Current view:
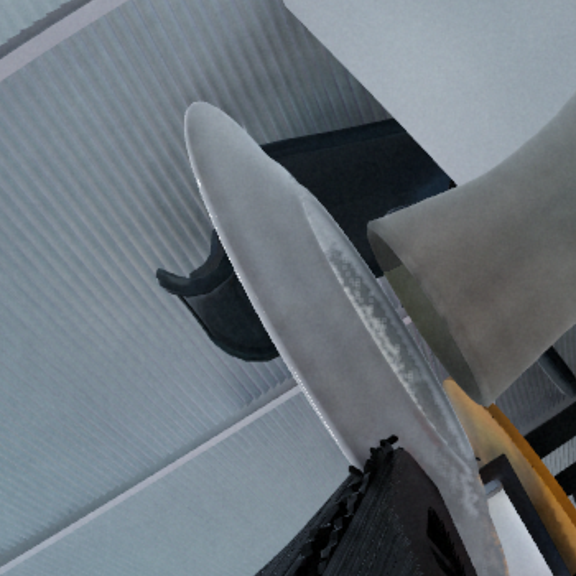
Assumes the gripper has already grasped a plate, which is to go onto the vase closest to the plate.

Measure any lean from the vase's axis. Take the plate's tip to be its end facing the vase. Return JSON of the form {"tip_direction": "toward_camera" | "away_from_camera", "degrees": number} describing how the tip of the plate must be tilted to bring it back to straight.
{"tip_direction": "away_from_camera", "degrees": 10}
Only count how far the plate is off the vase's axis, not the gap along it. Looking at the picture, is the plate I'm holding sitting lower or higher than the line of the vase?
higher
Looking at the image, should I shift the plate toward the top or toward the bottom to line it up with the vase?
Shift it toward the bottom of the image.
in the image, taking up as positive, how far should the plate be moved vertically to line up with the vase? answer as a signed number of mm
-2.6 mm
